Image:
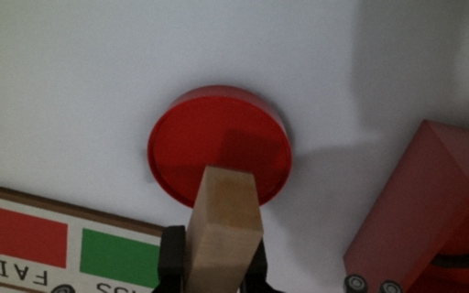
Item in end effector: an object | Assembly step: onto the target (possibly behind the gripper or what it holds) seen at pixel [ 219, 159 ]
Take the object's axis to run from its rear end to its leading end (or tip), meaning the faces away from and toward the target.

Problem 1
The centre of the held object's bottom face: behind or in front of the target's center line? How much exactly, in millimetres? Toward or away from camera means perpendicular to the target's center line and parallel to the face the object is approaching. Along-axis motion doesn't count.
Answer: behind, 4.4 mm

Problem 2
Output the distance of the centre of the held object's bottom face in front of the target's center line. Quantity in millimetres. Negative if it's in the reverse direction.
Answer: -4.4

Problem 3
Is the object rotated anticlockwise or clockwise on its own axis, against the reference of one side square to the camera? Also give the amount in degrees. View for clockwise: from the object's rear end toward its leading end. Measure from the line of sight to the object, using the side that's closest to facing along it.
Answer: clockwise, 16°

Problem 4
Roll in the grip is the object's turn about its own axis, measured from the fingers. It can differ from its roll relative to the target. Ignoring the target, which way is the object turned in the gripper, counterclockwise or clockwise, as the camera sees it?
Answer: It's turned clockwise in the gripper.

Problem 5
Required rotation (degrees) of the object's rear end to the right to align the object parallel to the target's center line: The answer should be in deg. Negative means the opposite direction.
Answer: -7

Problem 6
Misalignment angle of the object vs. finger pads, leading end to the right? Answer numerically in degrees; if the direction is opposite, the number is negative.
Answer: 0

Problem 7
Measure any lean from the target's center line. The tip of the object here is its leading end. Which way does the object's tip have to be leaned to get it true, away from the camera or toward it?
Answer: Toward

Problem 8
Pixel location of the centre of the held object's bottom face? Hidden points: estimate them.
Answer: (213, 212)

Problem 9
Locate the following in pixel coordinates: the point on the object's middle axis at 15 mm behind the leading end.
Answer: (214, 243)

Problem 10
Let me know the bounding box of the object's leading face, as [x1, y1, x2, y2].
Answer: [181, 162, 251, 254]

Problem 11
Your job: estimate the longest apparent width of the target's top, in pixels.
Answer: 136 px

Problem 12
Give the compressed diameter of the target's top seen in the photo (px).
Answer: 110 px

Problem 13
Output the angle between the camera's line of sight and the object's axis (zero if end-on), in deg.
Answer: 43°

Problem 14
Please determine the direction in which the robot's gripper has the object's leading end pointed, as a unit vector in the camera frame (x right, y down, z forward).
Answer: [-0.07, -0.55, 0.83]

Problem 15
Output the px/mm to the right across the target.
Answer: 2.3

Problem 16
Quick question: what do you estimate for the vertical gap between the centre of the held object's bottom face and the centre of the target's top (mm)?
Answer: 27.9 mm

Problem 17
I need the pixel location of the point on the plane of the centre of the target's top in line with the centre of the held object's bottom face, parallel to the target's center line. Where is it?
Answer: (220, 167)

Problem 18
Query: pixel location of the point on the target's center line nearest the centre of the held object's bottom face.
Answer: (211, 203)
